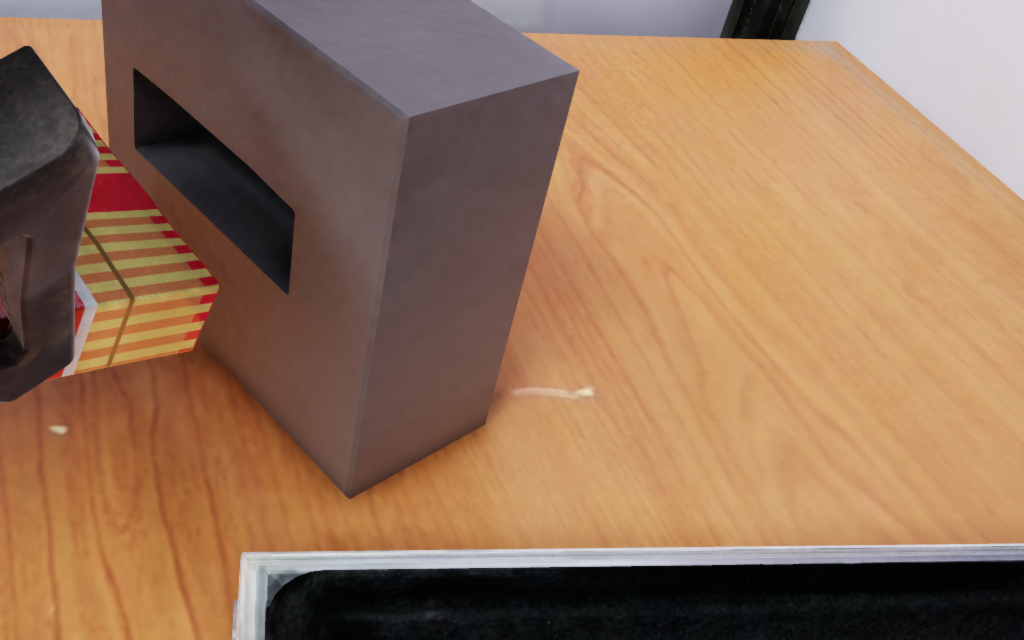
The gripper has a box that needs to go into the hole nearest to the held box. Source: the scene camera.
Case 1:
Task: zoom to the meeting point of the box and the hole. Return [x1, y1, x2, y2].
[0, 0, 480, 480]
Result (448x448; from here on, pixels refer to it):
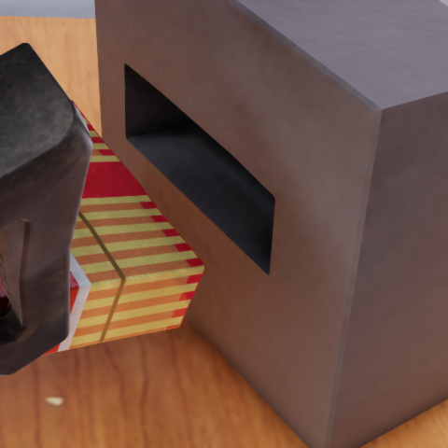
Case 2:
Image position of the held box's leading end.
(125, 208)
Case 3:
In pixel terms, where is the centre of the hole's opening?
(193, 163)
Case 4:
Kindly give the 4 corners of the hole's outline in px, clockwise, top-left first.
(123, 58), (276, 193), (269, 276), (126, 138)
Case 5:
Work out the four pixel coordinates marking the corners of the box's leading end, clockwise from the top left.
(72, 96), (209, 265), (181, 327), (53, 159)
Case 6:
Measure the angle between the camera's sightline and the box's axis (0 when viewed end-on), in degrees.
58
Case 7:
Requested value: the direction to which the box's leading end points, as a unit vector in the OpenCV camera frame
[0.61, -0.15, 0.78]
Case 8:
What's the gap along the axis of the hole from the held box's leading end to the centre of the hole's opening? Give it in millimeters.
18 mm
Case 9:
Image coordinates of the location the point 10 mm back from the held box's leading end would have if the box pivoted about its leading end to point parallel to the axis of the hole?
(87, 220)
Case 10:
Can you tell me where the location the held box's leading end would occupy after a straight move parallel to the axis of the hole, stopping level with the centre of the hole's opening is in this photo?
(190, 189)
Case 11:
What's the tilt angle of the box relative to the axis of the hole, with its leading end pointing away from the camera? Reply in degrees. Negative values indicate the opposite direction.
11
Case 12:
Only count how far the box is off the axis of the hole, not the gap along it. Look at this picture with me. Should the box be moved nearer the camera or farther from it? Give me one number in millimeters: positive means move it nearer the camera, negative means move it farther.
+7 mm
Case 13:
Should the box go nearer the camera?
Yes
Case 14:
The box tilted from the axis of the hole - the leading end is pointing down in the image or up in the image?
Down
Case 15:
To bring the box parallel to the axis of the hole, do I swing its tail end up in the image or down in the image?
Down
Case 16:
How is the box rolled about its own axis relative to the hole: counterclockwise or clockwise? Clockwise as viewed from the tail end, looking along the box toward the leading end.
Clockwise
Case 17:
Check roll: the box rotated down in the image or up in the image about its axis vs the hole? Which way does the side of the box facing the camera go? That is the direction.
Down
